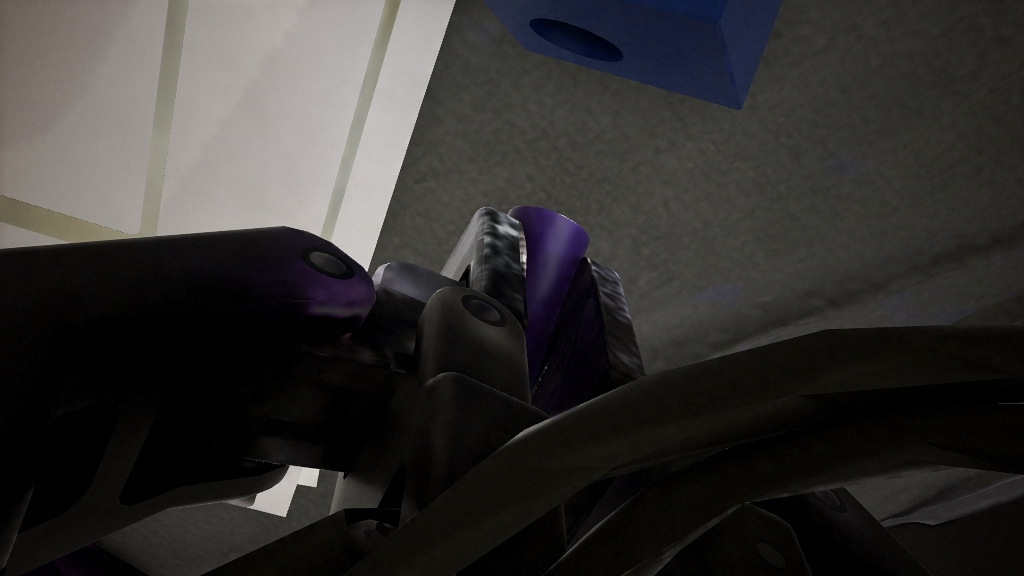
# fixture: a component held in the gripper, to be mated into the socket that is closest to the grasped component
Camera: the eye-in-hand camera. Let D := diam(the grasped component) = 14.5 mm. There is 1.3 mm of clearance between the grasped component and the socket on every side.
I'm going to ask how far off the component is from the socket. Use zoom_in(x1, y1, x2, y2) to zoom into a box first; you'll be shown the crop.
zoom_in(410, 0, 870, 460)
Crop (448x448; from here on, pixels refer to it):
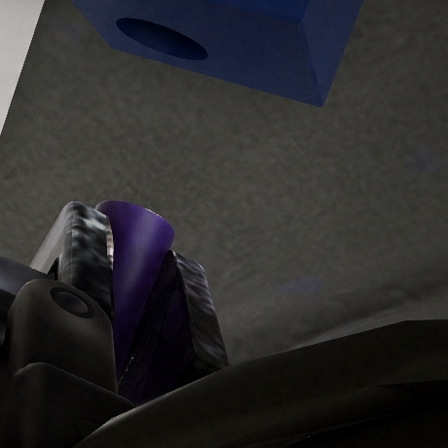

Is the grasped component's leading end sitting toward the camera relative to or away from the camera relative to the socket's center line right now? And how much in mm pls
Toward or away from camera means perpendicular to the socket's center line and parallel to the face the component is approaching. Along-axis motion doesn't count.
Toward, 1.6 mm

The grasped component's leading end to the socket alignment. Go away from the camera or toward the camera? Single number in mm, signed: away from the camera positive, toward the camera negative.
1.6

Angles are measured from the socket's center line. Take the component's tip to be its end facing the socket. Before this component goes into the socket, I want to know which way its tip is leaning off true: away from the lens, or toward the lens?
Away from the lens

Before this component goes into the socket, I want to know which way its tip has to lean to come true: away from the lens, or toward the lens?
Toward the lens
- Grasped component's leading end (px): (135, 221)
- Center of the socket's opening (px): (161, 39)
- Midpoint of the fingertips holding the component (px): (106, 287)
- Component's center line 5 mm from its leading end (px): (125, 246)
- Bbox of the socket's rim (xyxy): [115, 17, 207, 60]
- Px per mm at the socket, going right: 5.8
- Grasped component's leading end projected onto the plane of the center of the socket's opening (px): (199, 51)
